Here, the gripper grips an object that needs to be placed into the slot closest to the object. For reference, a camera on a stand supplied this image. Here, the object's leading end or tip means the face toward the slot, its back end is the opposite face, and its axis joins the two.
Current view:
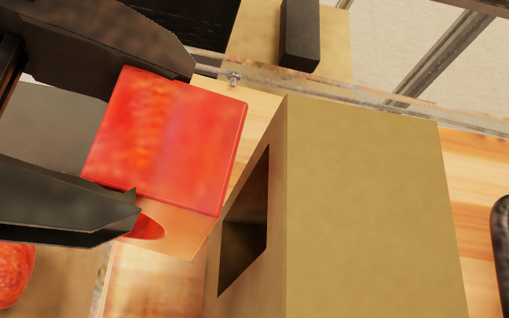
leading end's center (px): (215, 196)
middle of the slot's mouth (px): (239, 231)
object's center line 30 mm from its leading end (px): (110, 165)
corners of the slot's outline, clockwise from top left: (269, 142), (266, 248), (216, 298), (222, 220)
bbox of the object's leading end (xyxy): [191, 102, 250, 262]
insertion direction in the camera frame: [0.98, 0.15, 0.16]
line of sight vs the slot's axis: 78 degrees
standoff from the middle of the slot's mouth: 10.9 mm
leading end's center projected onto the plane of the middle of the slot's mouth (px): (253, 201)

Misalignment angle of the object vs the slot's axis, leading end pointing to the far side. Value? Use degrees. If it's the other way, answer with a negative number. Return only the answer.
-4

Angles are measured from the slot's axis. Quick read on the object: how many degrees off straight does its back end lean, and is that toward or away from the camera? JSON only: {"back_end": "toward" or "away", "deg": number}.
{"back_end": "away", "deg": 4}

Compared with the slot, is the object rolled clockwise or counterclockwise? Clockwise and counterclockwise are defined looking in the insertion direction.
clockwise

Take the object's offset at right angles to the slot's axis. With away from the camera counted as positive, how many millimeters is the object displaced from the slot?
-13.7 mm

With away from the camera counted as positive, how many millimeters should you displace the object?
13.7 mm

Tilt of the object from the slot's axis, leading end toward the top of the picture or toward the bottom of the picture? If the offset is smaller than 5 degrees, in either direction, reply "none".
down

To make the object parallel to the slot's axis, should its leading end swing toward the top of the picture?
yes

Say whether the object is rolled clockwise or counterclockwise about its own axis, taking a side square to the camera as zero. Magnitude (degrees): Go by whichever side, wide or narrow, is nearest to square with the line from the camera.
counterclockwise, 18 degrees
